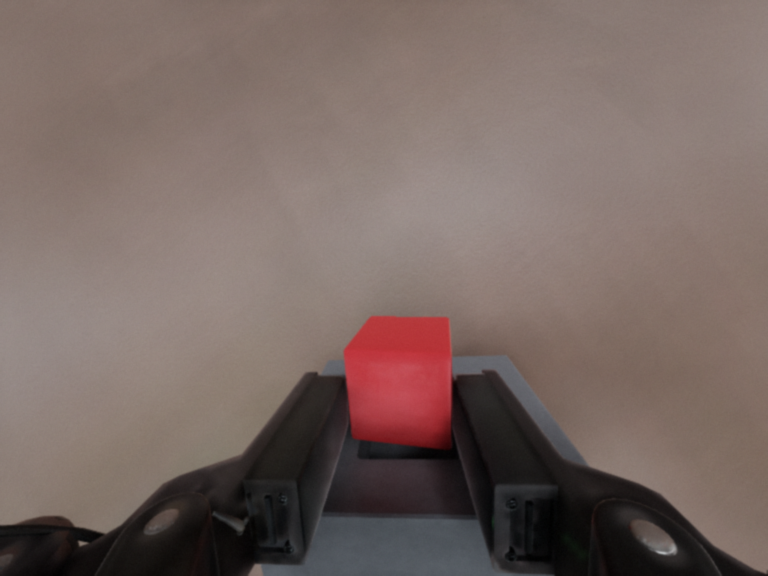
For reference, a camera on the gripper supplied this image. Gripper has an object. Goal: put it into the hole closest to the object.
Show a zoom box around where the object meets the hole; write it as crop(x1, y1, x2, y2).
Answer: crop(330, 310, 530, 510)
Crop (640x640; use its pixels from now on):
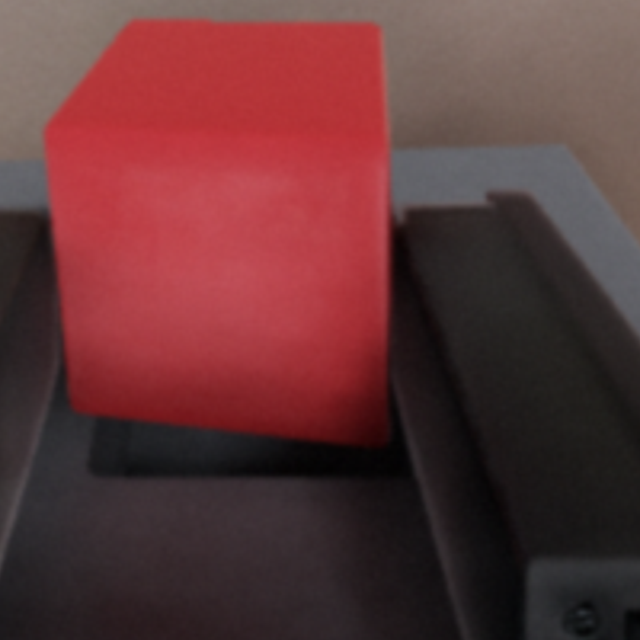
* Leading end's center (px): (244, 327)
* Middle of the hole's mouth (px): (260, 345)
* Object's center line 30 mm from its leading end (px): (233, 104)
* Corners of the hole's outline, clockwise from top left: (127, 253), (388, 248), (454, 478), (84, 477)
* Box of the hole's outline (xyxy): [84, 248, 454, 478]
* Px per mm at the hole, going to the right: 8.2
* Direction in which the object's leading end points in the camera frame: [0.06, 0.98, 0.21]
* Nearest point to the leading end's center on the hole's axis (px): (260, 339)
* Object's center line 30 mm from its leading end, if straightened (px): (231, 109)
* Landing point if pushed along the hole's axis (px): (244, 333)

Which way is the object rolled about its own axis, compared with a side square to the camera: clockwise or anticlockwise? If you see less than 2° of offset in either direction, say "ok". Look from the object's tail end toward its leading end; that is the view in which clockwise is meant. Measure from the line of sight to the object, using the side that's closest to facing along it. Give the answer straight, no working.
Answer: Clockwise

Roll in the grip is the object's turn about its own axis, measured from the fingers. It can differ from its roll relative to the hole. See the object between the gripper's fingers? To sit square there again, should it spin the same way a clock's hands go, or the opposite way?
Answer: It should spin the opposite way to a clock's hands, by 8°.

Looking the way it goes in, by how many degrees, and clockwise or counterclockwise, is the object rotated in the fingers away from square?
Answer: It's rotated 8° clockwise away from square.

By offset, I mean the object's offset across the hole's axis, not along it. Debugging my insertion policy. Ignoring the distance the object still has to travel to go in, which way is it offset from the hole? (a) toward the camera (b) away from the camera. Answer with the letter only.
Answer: b

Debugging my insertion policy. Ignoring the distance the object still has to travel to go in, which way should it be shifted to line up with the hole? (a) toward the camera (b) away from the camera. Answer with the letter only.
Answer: a

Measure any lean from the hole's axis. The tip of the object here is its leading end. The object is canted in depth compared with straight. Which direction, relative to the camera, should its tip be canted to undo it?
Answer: Away from the camera

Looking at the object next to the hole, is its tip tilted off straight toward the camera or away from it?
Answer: Its tip is tilted off toward the camera.

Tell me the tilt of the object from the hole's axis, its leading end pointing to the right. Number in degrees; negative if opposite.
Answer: -1

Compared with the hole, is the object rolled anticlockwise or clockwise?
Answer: Clockwise

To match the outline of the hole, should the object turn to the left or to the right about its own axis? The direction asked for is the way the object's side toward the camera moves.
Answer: Right
